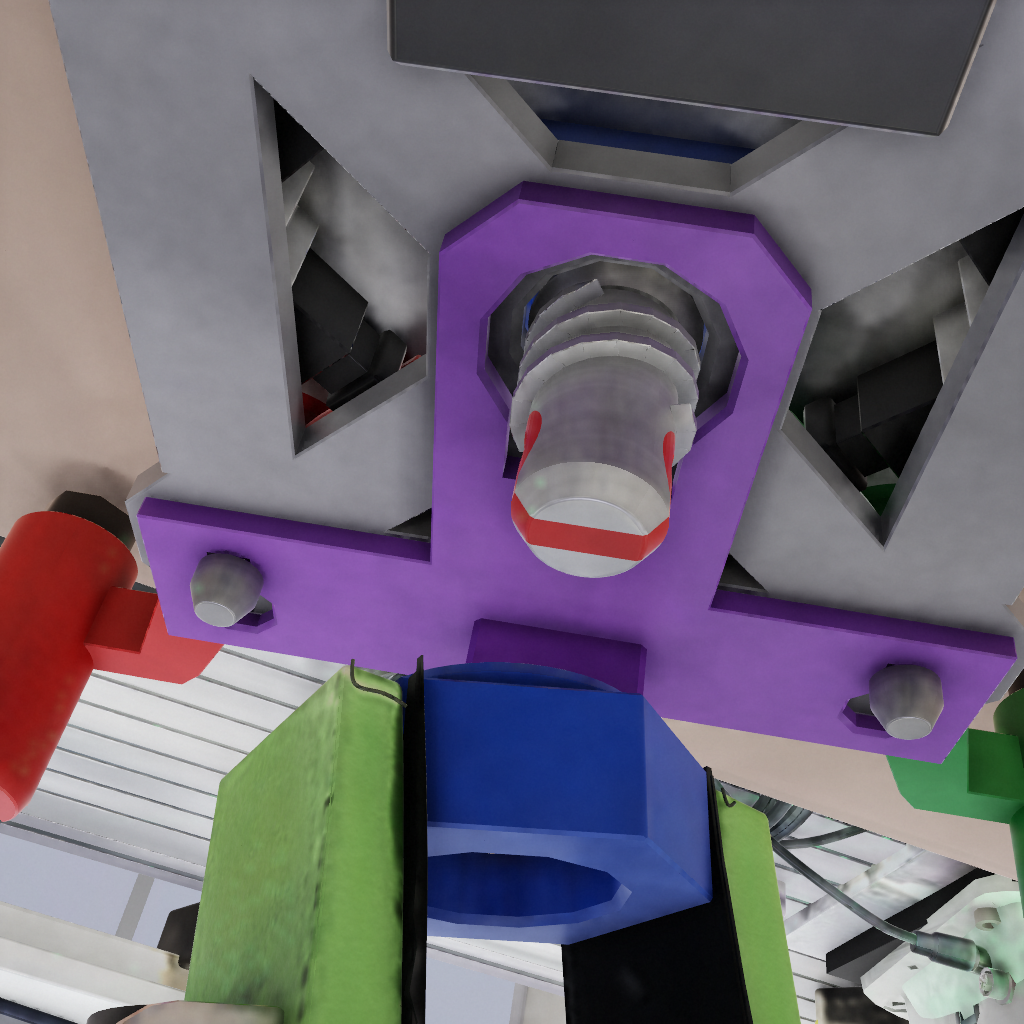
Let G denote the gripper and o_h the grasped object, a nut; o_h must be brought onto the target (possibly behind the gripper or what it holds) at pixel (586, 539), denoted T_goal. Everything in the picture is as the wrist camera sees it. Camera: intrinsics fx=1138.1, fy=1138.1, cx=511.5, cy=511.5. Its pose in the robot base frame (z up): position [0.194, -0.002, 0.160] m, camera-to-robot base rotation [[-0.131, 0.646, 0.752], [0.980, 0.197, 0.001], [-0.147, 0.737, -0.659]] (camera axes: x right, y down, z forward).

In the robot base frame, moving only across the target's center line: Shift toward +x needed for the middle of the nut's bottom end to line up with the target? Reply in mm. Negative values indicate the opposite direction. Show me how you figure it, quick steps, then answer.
Move to the right ≈ 5.0 mm, along [-0.06, 1.00, 0.00]
Move further from the camera ≈ -8.4 mm, along [1.00, 0.06, 0.00]
x: 5.0 × -0.06 + -8.4 × 1.0 = -8.7 mm
Answer: -8.7

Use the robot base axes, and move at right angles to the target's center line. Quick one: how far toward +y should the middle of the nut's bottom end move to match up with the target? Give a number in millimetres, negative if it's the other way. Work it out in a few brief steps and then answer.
Move to the right ≈ 5.0 mm, along [-0.06, 1.00, 0.00]
Move further from the camera ≈ -8.4 mm, along [1.00, 0.06, 0.00]
y: 5.0 × 1.0 + -8.4 × 0.06 = 4.5 mm
Answer: 4.5

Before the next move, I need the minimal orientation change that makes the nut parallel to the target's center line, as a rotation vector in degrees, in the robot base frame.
[7, -7, 0]

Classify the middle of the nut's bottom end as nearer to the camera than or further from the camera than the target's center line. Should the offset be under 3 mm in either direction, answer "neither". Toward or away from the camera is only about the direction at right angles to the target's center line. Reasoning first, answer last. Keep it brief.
Leading end at (505, 722), target at (586, 539)
Gap along the axis ≈ 16.9 mm
Pushed straight on, it lands at (529, 583)
Its miss has a component of 52.0 px further from the camera
Scale that way ≈ 6.21 px/mm
Offset = 52.0 / 6.21 = 8.4 mm
Answer: Further

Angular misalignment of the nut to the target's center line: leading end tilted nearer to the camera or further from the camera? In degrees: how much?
8° nearer

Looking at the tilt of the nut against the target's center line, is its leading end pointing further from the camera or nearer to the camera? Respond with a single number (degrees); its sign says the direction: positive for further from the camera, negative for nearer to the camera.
-8

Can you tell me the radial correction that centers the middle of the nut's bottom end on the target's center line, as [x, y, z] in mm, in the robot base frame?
[-8.7, 4.4, 0.0]
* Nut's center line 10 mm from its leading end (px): (500, 825)
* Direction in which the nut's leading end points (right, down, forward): [0.04, -0.83, 0.56]
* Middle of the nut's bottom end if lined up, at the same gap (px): (566, 682)
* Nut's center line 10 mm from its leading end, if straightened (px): (488, 818)
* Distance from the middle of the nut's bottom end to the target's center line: 9.7 mm
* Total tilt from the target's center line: 10°
